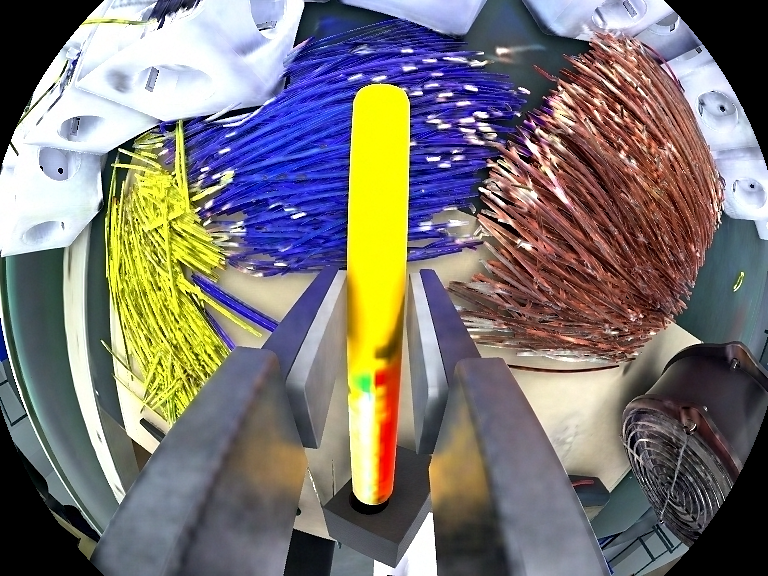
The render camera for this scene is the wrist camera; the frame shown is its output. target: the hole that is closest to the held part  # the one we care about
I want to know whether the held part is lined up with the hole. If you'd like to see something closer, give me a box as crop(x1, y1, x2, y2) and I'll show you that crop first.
crop(310, 380, 500, 570)
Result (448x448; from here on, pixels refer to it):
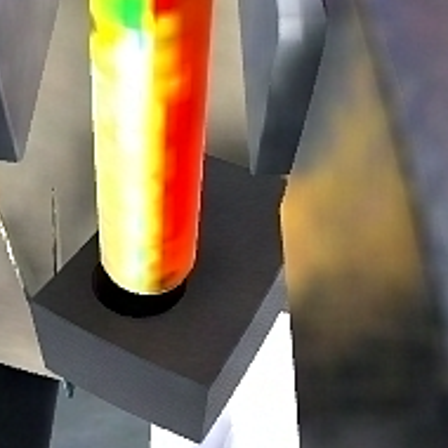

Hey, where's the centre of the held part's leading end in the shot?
x=147, y=263

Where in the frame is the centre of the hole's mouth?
x=138, y=280

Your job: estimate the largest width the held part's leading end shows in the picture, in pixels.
88

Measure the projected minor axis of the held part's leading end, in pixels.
63

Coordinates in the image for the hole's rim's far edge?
x=138, y=246

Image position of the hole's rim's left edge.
x=90, y=279

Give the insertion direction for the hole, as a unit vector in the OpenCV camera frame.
[-0.02, 0.98, 0.20]

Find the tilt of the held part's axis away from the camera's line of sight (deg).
38

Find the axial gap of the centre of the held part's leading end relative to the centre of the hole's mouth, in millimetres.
9.1

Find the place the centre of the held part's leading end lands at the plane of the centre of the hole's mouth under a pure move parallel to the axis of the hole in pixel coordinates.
x=148, y=289

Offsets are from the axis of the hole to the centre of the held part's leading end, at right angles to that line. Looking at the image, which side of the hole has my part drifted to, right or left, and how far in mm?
Right, 1.7 mm

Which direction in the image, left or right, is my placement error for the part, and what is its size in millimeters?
Right, 1.7 mm

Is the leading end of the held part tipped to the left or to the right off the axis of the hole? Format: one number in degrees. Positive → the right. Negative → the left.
-1

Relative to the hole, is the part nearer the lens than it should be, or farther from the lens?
Nearer

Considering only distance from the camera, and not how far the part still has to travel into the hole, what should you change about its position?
Move it farther from the camera
